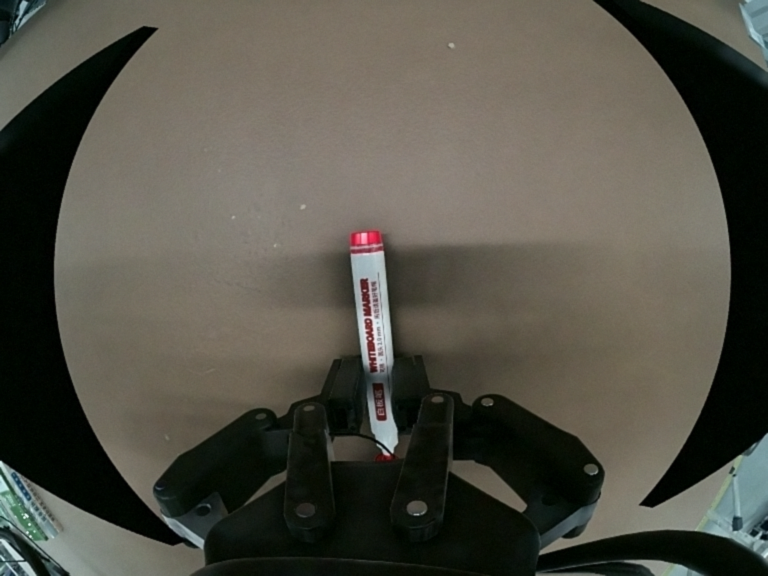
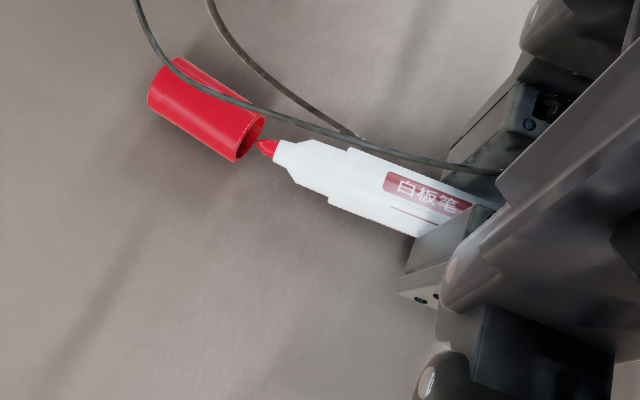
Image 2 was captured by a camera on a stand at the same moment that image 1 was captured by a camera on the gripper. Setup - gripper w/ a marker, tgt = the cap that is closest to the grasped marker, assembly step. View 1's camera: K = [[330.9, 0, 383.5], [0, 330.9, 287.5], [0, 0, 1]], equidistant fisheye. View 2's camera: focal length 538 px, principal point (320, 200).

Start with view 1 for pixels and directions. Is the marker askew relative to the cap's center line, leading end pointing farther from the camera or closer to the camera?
Farther
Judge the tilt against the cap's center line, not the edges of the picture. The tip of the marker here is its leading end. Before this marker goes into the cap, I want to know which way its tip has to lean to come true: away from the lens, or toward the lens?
Toward the lens
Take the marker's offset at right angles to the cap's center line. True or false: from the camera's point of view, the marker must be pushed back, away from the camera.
True
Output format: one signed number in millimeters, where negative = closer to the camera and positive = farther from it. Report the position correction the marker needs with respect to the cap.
2
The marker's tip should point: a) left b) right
a
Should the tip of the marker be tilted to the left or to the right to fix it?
The tip should be tilted to the left.
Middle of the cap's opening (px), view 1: (387, 460)
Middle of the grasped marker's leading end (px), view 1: (389, 459)
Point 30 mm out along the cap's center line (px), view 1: (393, 423)
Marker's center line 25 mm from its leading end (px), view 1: (385, 427)
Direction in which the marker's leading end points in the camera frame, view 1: [0.09, 0.98, 0.19]
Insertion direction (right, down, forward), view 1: [-0.11, 0.98, 0.17]
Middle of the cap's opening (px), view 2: (250, 138)
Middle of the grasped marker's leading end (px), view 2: (257, 142)
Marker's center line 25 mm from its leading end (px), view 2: (341, 175)
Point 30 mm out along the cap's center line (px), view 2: (340, 196)
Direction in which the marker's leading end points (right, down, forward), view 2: [-0.93, -0.37, 0.03]
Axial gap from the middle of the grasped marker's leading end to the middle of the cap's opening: 3 mm
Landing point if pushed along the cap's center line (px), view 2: (248, 137)
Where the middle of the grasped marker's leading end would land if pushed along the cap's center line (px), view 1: (388, 462)
